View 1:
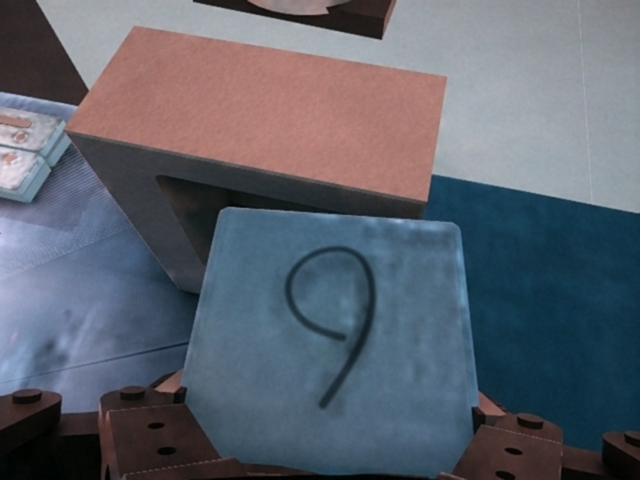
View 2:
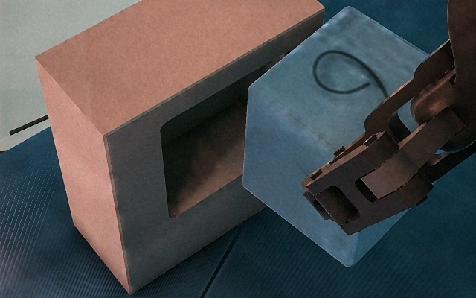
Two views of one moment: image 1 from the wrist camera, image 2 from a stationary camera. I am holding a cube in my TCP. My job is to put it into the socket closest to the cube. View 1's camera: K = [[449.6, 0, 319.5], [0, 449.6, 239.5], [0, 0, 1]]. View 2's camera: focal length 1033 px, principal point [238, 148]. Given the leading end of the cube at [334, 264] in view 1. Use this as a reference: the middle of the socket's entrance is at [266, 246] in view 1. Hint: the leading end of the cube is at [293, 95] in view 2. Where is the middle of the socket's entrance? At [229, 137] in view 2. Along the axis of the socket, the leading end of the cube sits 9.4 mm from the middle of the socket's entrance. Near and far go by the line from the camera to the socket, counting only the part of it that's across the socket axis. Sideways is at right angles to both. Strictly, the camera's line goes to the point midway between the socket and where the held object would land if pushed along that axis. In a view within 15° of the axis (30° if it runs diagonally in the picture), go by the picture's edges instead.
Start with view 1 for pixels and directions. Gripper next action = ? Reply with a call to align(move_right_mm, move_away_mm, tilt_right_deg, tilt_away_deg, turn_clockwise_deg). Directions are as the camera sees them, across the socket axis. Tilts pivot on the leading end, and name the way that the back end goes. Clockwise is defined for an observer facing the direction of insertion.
align(-26.5, 22.1, -10, 1, -2)
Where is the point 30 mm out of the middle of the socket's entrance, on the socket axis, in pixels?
[243, 315]
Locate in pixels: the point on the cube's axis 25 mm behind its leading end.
[331, 333]
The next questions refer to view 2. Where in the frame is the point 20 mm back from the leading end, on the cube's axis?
[326, 119]
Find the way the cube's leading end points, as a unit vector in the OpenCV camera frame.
[-0.74, -0.55, 0.39]
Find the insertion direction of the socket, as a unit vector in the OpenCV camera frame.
[-0.61, -0.64, 0.47]
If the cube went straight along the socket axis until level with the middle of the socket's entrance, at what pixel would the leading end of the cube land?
[280, 83]
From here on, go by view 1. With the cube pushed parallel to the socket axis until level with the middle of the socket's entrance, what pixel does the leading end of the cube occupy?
[340, 241]
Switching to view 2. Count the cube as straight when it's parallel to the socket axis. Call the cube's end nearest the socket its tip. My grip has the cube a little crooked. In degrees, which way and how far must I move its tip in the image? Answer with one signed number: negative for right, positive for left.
-9°
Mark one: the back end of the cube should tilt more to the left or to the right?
left
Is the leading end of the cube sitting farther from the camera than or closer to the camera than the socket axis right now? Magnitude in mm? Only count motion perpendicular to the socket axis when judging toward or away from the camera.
2 mm closer
